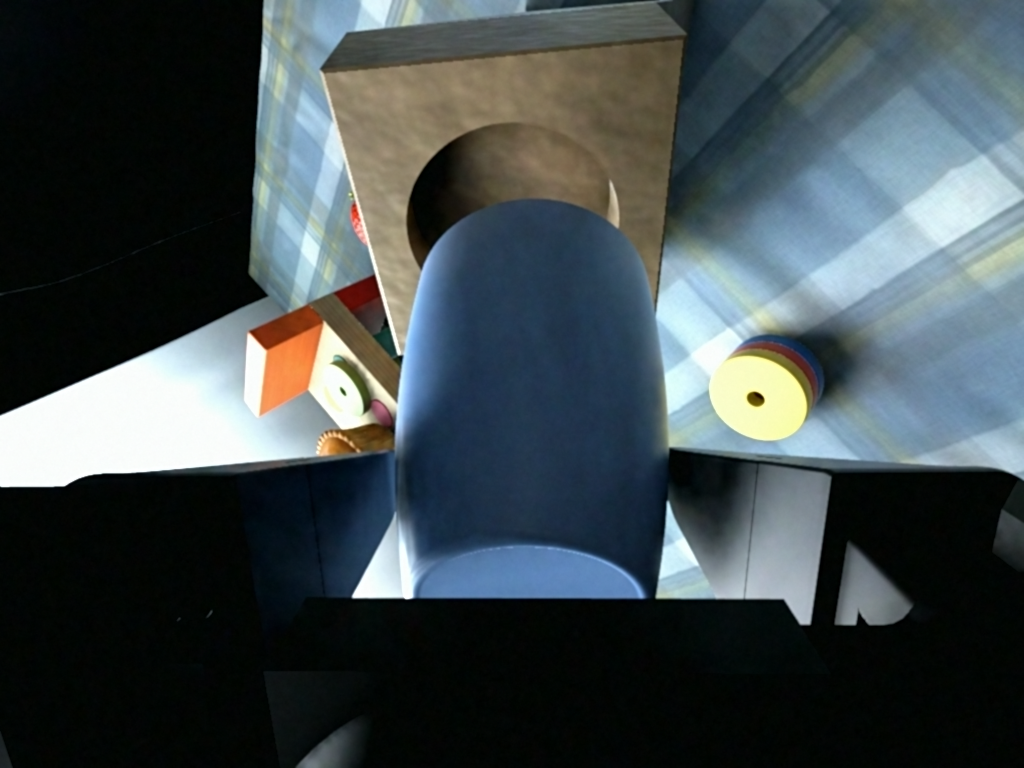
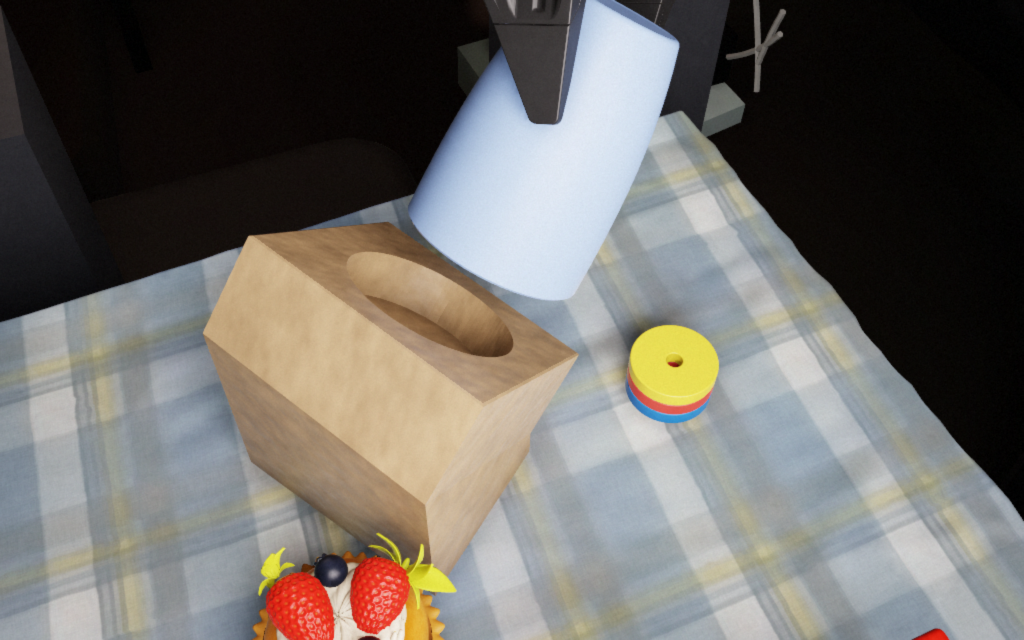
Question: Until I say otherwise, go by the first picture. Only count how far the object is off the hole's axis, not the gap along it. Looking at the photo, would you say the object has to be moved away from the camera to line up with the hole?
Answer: No
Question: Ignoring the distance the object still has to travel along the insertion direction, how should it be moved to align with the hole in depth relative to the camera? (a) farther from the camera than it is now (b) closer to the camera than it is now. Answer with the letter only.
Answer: b
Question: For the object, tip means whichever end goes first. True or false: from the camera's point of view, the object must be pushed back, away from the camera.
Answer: False
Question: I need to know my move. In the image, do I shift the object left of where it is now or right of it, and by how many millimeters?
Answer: Left of it, 5 mm
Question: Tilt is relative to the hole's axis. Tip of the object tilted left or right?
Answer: Right
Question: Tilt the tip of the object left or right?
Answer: Left
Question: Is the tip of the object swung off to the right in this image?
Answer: Yes.
